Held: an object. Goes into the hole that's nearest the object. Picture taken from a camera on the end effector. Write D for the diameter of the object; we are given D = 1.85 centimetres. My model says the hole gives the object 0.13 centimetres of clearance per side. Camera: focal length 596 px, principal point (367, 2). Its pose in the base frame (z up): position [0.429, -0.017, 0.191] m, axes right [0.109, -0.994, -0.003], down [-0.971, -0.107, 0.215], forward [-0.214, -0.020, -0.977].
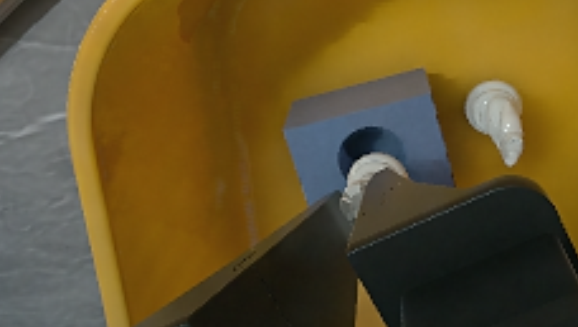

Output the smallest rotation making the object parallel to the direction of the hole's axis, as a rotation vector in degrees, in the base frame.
[12, -17, 0]
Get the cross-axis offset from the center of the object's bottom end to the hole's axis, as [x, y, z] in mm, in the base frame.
[5.4, 2.5, 0.0]
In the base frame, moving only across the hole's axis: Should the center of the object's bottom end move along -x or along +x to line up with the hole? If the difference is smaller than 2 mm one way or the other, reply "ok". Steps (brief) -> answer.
Move right ≈ -1.8 mm, along [0.13, -0.99, 0.00]
Move farther from the camera ≈ -5.7 mm, along [-0.99, -0.13, 0.00]
x: -1.8 × 0.13 + -5.7 × -0.99 = 5.4 mm
Answer: +x
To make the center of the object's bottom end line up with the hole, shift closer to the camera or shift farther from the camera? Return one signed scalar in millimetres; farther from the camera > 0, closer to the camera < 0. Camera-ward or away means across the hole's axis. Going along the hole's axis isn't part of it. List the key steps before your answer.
Leading end at (379, 184), hole at (372, 158)
Gap along the axis ≈ 4.8 mm
Pushed straight in, it lands at (378, 176)
Its miss has a component of 17.3 px farther from the camera
Scale that way ≈ 3.02 px/mm
Offset = 17.3 / 3.02 = 5.7 mm
Answer: -5.7
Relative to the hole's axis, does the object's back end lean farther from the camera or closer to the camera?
closer
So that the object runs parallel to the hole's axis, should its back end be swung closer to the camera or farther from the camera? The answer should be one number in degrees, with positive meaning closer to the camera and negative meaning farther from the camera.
-19
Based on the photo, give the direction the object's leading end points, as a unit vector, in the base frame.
[-0.29, -0.21, -0.93]
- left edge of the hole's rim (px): (337, 159)
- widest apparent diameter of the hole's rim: 70 px
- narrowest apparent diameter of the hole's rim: 64 px
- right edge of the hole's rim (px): (407, 158)
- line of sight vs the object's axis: 14°
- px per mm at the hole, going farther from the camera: 3.0
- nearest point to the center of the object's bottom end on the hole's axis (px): (372, 166)
